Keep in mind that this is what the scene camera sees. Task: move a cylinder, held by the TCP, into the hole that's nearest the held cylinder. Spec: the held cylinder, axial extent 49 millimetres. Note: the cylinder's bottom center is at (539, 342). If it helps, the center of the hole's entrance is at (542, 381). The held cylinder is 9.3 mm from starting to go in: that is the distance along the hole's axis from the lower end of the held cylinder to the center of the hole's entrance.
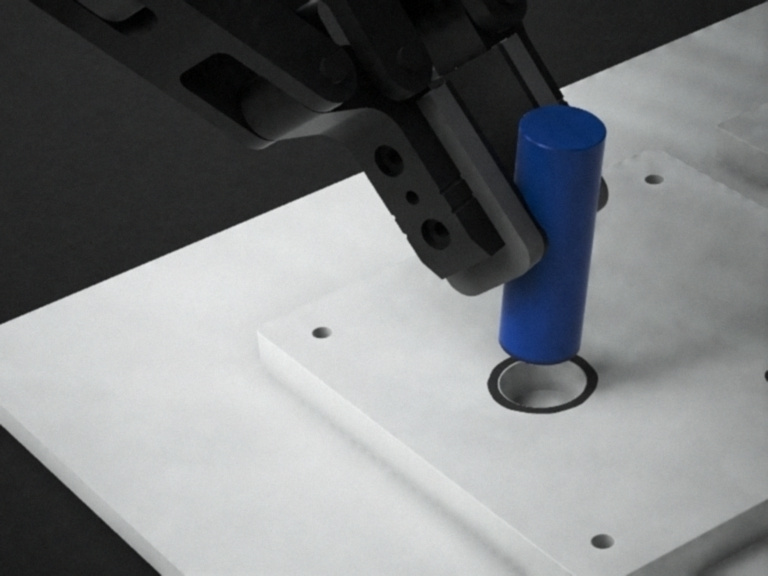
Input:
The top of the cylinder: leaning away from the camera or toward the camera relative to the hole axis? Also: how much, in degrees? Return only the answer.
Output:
2° toward

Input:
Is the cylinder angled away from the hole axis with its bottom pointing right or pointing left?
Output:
Left

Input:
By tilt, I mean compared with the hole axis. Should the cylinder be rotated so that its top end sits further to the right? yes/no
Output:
no

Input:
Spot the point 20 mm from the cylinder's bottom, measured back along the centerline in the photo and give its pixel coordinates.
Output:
(548, 257)

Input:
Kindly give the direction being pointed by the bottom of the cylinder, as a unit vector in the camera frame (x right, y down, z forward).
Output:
[-0.05, 0.82, 0.57]

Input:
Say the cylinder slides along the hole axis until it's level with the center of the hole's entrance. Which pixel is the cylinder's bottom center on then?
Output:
(540, 381)
